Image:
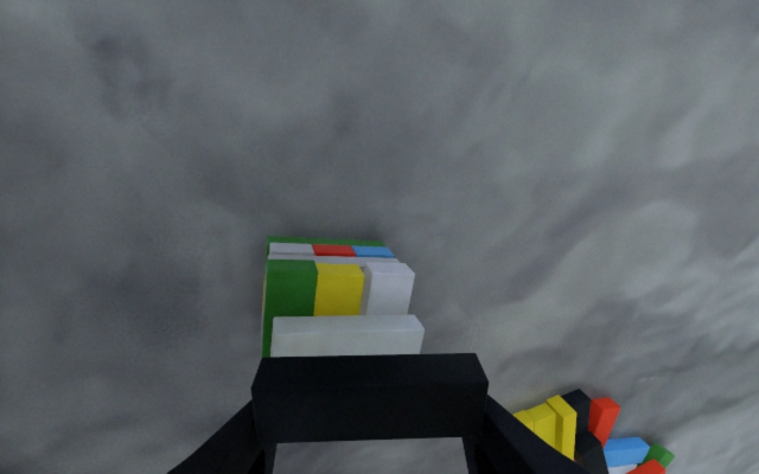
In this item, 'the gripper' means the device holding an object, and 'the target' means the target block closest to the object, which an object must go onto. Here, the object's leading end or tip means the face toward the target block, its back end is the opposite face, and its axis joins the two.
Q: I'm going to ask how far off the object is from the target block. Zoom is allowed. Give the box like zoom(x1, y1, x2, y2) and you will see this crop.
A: zoom(190, 120, 530, 460)
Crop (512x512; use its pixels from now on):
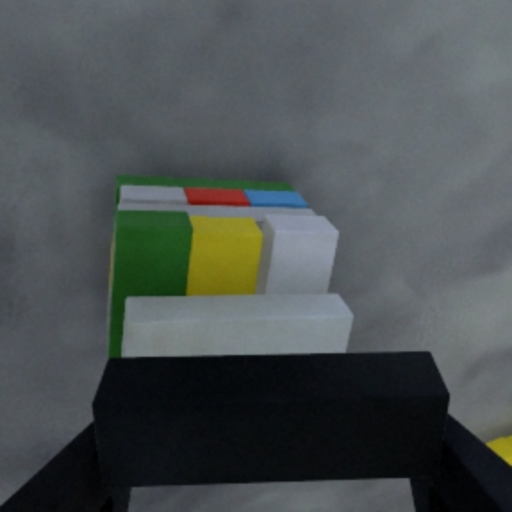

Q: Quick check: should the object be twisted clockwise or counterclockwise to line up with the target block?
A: clockwise
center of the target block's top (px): [225, 265]
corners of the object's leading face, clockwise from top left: [107, 355], [430, 349], [420, 427], [117, 435]
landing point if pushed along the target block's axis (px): [224, 274]
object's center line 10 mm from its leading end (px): [273, 442]

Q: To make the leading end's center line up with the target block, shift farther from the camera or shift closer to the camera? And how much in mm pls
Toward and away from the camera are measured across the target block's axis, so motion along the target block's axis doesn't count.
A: 2.0 mm closer

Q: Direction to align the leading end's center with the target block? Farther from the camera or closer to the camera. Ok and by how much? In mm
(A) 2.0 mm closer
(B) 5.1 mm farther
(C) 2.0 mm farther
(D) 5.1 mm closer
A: A

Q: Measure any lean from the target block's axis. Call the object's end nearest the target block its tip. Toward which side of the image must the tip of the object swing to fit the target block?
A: Left
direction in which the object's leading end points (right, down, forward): [-0.05, -0.36, 0.93]
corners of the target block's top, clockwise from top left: [192, 232], [265, 233], [256, 295], [185, 296]
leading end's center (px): [271, 393]
